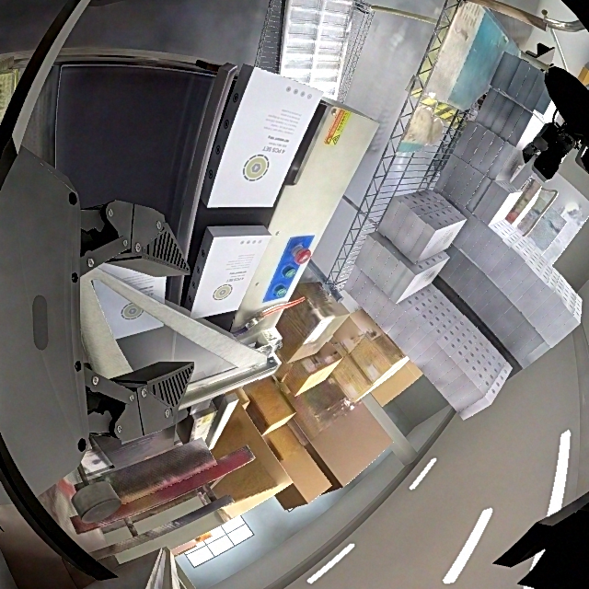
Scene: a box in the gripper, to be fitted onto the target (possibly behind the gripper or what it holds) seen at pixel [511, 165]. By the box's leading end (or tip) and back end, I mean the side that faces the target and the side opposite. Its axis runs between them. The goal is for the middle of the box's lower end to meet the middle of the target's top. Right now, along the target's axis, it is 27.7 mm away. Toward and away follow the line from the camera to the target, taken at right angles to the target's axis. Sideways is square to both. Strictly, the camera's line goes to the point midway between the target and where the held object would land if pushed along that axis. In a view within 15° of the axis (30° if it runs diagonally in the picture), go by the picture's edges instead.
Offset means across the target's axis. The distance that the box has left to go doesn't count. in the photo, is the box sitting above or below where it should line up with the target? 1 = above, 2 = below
1

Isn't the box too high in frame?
Yes

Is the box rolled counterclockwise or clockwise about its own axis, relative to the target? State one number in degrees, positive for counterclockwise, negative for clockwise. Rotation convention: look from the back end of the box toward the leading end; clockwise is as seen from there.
-7

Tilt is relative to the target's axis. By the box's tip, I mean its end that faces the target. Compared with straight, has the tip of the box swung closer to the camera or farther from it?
closer

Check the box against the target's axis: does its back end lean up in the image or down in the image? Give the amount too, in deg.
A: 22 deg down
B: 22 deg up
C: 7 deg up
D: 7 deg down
D
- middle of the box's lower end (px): (521, 167)
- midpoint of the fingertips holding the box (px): (532, 164)
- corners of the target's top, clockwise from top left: (514, 146), (526, 152), (509, 180), (494, 180)
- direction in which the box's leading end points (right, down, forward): [-0.66, -0.71, 0.23]
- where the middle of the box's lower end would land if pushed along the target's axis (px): (514, 162)
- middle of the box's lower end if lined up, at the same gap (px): (519, 171)
